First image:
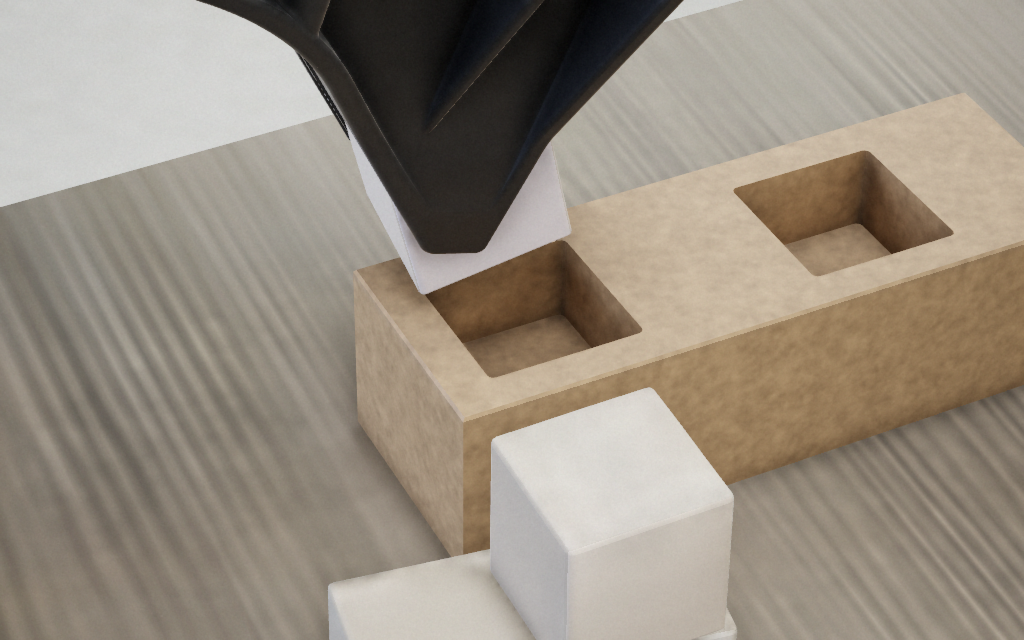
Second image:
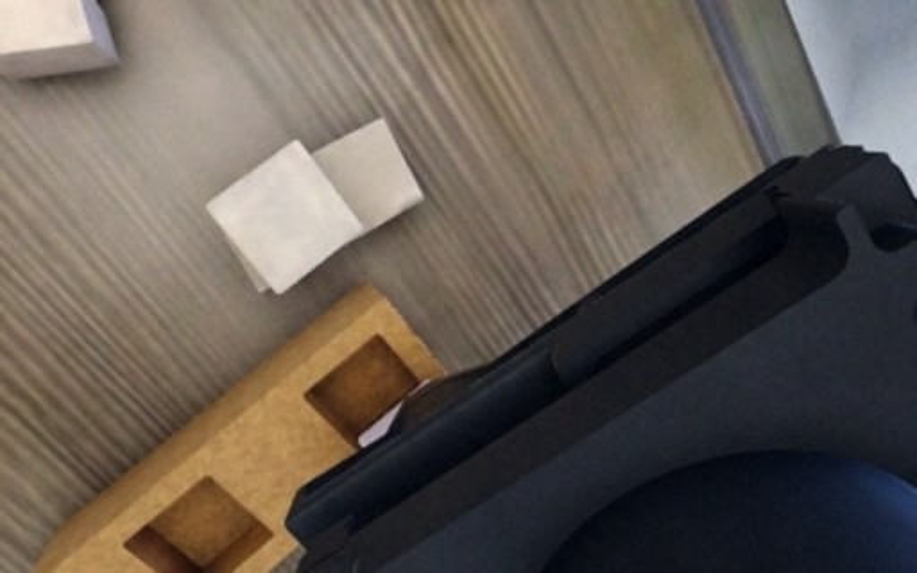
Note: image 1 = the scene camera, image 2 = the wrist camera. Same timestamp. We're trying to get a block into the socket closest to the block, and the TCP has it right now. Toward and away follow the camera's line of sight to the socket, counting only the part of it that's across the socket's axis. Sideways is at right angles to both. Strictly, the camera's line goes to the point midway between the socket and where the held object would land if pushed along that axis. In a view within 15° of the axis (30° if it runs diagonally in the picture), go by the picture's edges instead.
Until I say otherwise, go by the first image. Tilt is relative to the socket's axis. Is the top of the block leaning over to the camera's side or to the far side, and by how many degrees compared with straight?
To the camera's side, 11 degrees.
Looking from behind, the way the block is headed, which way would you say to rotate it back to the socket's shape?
Counterclockwise.
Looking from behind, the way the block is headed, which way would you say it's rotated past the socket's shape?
Clockwise.
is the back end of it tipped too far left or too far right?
left
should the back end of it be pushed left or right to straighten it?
right
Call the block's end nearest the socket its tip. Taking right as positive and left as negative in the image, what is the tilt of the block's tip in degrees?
10°
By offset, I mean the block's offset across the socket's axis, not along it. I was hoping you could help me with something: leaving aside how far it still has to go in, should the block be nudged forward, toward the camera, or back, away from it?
forward
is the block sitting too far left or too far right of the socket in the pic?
too far left
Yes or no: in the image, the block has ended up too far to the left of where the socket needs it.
Yes
